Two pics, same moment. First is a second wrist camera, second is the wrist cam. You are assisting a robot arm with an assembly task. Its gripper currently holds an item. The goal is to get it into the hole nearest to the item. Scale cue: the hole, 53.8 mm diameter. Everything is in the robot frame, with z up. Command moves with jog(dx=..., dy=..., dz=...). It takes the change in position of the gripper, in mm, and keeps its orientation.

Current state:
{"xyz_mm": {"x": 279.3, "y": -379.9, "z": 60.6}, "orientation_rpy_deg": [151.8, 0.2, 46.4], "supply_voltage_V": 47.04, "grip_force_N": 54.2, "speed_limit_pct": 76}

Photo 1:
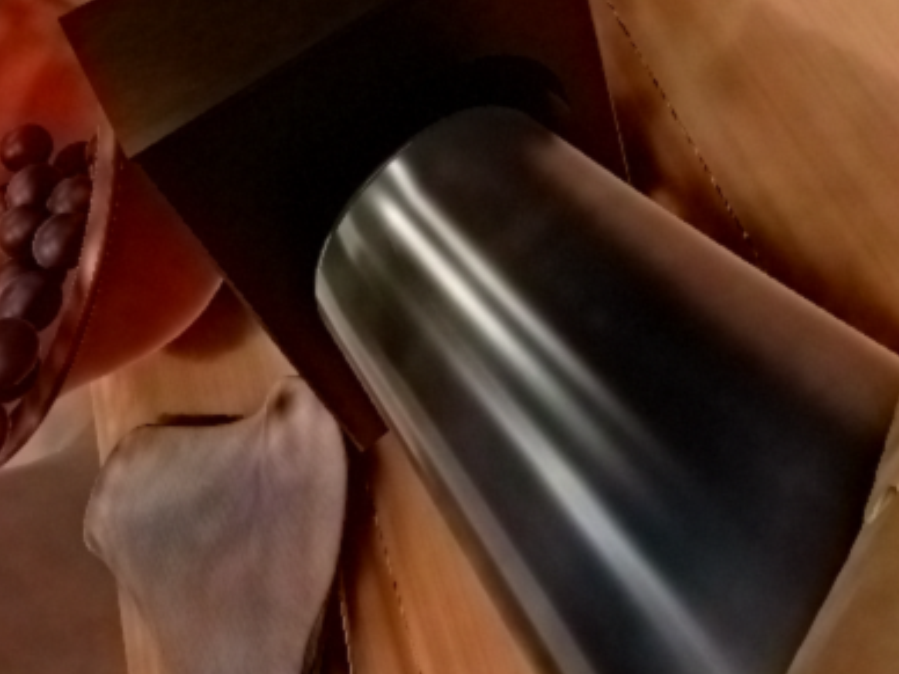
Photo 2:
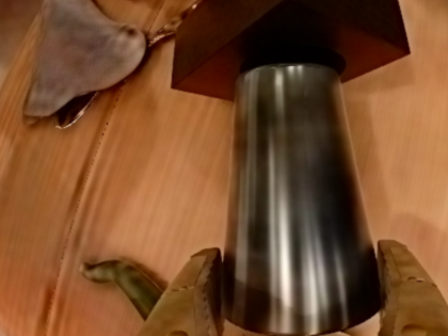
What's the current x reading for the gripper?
279.3 mm
